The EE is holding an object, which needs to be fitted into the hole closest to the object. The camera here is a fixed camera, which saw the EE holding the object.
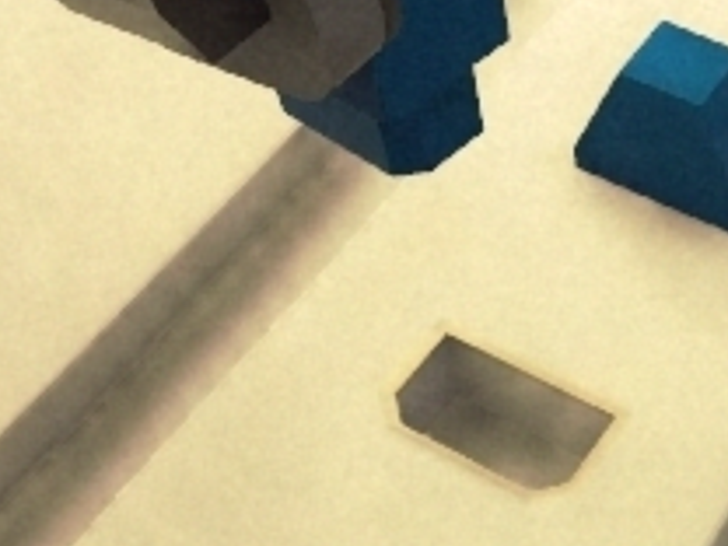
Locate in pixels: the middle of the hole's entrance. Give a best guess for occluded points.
(498, 414)
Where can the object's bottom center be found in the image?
(374, 116)
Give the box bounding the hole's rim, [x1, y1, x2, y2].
[397, 335, 613, 489]
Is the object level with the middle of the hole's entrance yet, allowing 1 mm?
No
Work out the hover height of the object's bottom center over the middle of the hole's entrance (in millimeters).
40
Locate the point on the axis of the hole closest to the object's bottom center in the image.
(465, 130)
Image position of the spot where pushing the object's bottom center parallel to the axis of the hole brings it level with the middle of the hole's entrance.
(426, 401)
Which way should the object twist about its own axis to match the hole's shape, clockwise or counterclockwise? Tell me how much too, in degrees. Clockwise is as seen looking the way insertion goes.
11 degrees counterclockwise
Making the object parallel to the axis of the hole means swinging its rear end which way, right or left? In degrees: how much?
4 degrees right
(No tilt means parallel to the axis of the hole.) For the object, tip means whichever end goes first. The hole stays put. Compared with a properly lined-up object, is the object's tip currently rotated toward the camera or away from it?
The tip is rotated 6° toward the camera.
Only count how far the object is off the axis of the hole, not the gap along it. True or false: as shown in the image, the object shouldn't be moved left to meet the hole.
True
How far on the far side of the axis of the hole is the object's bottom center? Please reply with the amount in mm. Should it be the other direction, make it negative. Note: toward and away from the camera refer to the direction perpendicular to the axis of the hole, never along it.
3
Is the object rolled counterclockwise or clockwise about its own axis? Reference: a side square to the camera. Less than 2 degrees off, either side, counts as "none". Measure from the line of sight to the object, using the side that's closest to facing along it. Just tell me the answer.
Counterclockwise
